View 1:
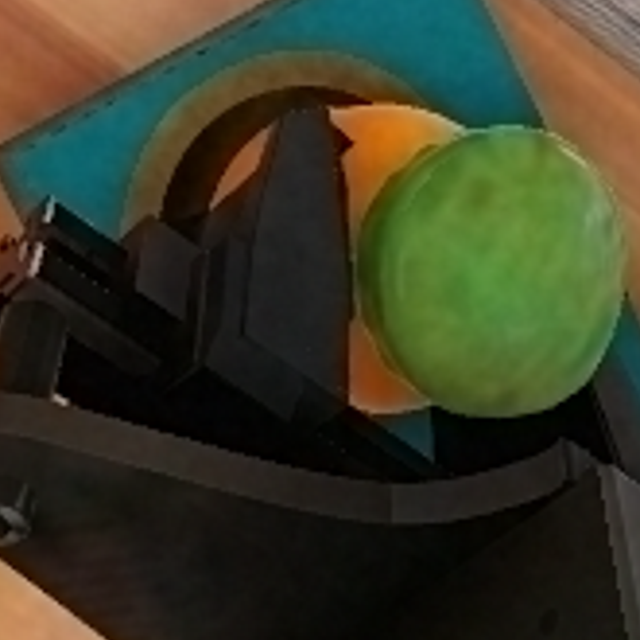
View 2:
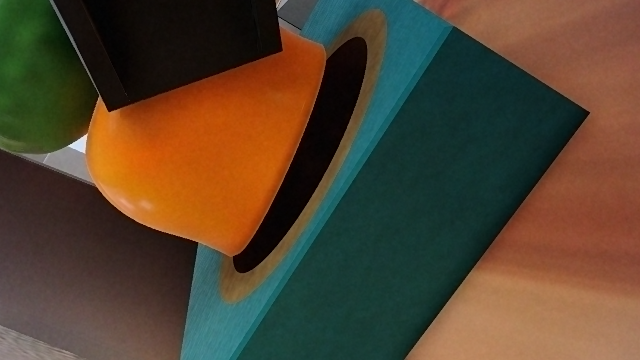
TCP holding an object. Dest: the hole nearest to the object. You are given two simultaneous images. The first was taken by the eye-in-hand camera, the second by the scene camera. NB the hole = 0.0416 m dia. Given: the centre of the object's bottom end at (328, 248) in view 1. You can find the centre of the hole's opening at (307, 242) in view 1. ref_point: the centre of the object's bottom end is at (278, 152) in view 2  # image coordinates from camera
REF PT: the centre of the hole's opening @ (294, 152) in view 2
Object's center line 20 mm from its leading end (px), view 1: (407, 259)
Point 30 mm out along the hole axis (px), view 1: (402, 258)
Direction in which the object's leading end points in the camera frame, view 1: [-0.45, 0.09, 0.89]
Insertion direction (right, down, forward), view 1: [-0.35, 0.10, 0.93]
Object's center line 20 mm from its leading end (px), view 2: (161, 100)
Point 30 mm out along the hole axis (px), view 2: (118, 60)
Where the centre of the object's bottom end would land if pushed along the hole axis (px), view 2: (289, 157)
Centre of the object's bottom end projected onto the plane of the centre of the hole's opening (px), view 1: (322, 247)

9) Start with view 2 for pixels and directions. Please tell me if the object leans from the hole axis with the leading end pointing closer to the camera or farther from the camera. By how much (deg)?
5° closer

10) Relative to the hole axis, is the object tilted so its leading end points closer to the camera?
Yes

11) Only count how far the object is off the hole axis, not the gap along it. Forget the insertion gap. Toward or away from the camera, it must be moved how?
Toward the camera

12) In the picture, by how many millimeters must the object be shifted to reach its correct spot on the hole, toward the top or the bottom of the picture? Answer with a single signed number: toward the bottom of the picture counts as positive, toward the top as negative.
-1.1 mm

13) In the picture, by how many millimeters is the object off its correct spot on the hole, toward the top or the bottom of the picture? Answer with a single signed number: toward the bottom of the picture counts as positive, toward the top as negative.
+1.1 mm

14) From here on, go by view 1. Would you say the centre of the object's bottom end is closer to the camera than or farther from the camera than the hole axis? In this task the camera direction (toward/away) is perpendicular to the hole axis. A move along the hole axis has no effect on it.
Farther

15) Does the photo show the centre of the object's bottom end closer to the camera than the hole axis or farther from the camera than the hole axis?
Farther
